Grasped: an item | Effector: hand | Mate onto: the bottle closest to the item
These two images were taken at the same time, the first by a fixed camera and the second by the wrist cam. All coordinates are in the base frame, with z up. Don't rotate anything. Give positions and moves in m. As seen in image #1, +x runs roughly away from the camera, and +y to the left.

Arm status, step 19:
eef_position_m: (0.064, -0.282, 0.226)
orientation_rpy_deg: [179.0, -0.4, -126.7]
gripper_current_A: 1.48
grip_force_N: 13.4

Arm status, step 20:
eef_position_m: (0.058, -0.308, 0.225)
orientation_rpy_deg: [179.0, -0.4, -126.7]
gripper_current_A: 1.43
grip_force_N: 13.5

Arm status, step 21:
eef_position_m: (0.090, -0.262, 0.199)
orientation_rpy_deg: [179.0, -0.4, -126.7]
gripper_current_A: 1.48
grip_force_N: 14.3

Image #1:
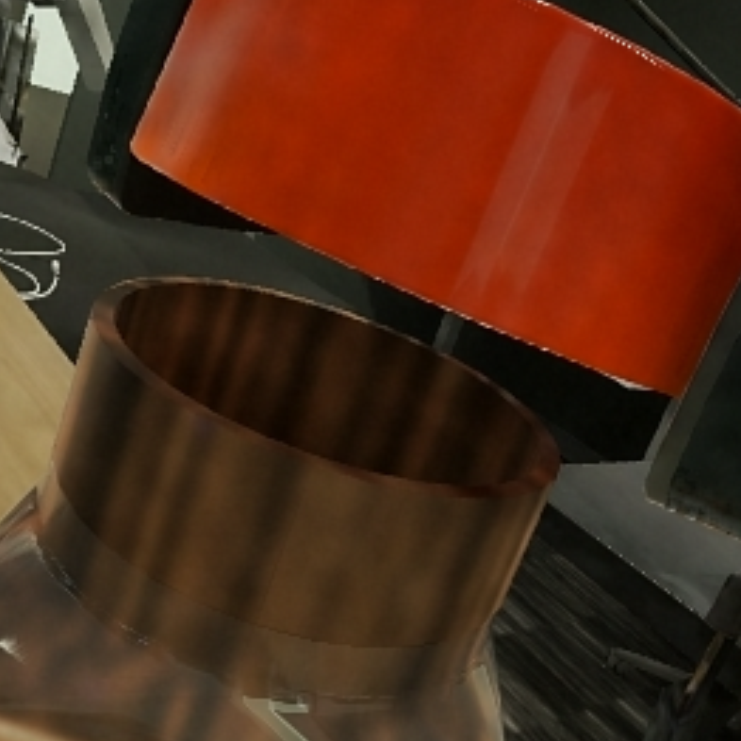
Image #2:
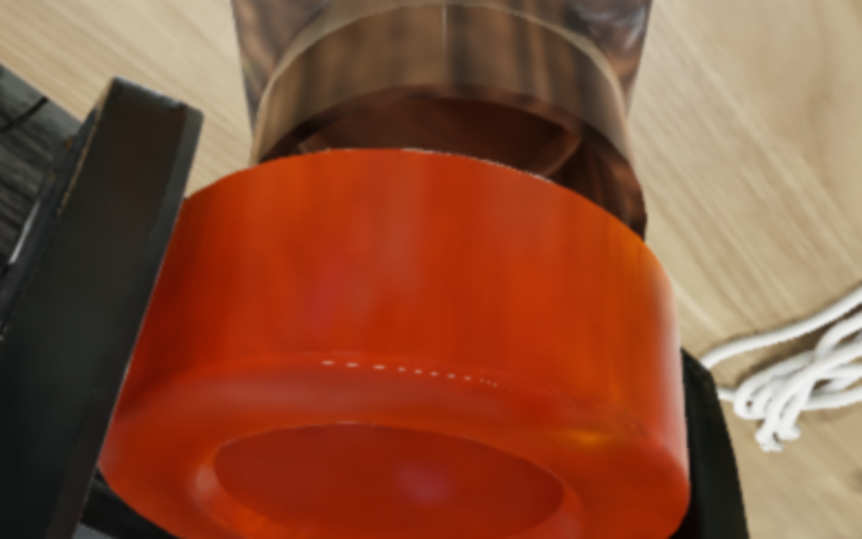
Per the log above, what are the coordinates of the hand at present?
(0.090, -0.262, 0.199)

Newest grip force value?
14.3 N

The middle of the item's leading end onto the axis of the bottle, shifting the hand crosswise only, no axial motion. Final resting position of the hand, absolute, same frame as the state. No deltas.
(0.091, -0.259, 0.199)
